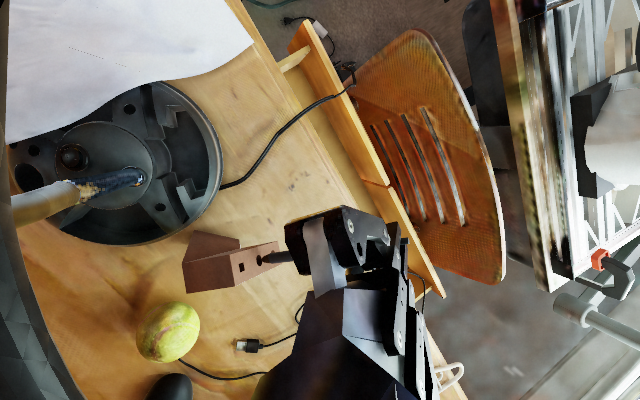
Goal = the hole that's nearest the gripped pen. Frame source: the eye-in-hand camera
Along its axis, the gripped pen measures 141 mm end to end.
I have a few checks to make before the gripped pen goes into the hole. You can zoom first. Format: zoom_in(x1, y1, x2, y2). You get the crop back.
zoom_in(230, 210, 330, 310)
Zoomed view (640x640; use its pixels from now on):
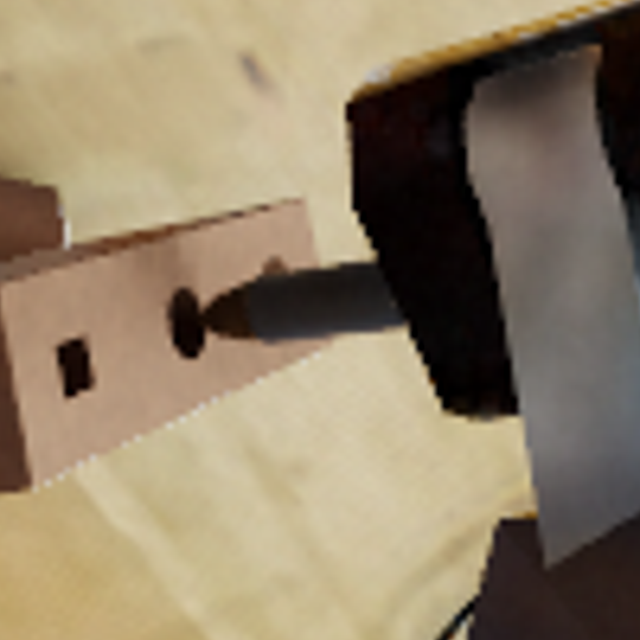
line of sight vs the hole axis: 58°
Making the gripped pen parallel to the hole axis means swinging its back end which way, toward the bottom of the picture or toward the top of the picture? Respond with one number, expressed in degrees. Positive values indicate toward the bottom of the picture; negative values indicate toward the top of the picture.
-2
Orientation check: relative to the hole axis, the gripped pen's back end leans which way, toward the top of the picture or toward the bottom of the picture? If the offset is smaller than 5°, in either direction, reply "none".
none
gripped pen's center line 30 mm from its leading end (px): (359,297)
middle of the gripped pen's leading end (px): (205,317)
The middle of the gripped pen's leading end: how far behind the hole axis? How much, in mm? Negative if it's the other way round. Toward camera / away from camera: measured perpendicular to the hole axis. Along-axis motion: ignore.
3.5
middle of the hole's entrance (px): (187,323)
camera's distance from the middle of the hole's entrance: 27.3 cm
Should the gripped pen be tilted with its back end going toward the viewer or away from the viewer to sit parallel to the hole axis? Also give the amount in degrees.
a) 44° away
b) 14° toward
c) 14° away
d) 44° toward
c
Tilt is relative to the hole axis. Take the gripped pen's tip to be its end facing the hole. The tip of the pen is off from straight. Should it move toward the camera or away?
toward
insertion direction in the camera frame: [-0.93, 0.22, 0.29]
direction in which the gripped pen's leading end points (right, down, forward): [-0.83, 0.21, 0.52]
